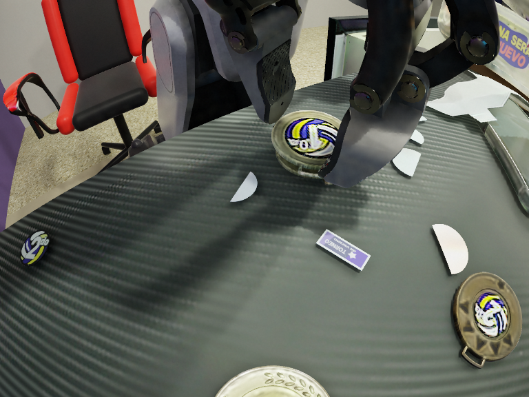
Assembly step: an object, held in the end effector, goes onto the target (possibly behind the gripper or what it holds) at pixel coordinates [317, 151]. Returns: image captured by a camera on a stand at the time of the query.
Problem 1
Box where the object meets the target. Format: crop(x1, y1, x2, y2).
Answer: crop(230, 60, 400, 230)
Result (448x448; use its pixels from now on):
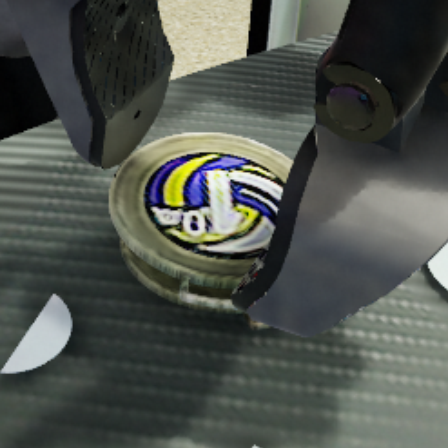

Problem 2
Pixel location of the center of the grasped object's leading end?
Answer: (220, 215)

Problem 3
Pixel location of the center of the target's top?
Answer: (229, 241)

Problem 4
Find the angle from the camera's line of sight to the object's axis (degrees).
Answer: 47°

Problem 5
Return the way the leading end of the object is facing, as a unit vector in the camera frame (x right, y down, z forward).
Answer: [0.00, 0.56, 0.83]

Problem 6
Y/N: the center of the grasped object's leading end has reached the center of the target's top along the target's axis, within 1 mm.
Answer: no

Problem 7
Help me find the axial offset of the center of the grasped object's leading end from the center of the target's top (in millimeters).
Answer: 9.6 mm

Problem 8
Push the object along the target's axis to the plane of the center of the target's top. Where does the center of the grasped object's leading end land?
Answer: (216, 255)

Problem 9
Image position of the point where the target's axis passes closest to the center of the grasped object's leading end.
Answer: (234, 200)

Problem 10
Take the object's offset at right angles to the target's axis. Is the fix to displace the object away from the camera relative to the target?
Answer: Yes

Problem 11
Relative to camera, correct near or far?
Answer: Far

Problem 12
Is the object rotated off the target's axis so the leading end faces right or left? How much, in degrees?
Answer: left, 3°

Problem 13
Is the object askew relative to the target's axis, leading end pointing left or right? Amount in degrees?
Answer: left, 3°

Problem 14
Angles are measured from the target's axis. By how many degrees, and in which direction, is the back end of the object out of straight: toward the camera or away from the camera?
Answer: 6°, toward the camera

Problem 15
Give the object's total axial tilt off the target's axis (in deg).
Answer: 7°
